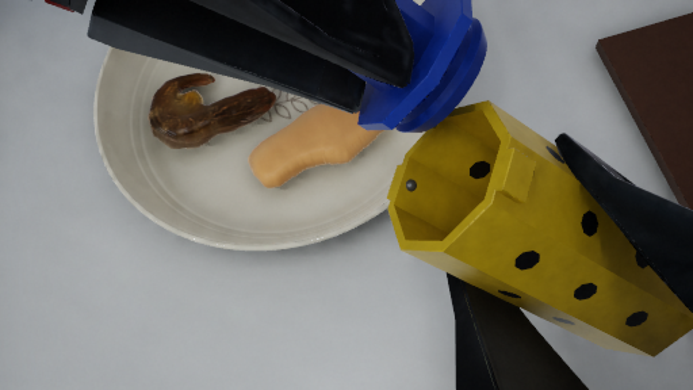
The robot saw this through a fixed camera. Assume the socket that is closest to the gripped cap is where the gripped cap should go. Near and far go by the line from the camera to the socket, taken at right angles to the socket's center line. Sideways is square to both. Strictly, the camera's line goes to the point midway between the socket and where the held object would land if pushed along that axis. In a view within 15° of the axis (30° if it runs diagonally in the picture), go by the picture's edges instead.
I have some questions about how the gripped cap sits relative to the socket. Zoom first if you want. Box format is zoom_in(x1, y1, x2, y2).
zoom_in(260, 0, 610, 350)
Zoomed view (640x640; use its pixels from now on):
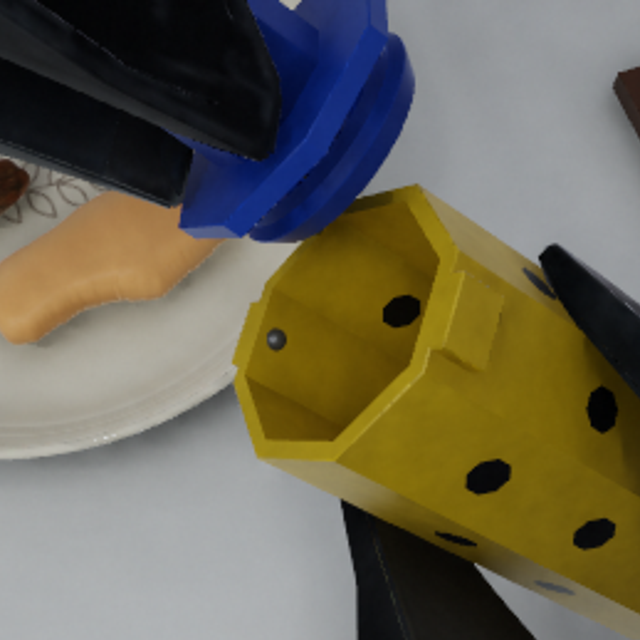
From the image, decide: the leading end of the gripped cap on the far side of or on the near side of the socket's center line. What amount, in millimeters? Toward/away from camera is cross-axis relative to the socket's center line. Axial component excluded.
14.4 mm to the far side
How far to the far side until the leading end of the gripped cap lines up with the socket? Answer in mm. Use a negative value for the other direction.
-14.4
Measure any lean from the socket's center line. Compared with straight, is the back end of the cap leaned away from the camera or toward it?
Away from the camera
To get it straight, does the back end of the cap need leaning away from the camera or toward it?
Toward the camera
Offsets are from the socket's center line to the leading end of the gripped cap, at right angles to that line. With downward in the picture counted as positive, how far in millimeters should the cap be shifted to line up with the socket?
+23.3 mm
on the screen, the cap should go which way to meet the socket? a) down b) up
a
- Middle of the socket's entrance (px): (334, 322)
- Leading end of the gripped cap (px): (340, 152)
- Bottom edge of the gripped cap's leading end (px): (277, 245)
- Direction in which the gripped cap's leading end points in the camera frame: [0.81, 0.49, 0.33]
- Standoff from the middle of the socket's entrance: 7.1 mm
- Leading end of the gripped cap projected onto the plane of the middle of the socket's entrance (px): (371, 172)
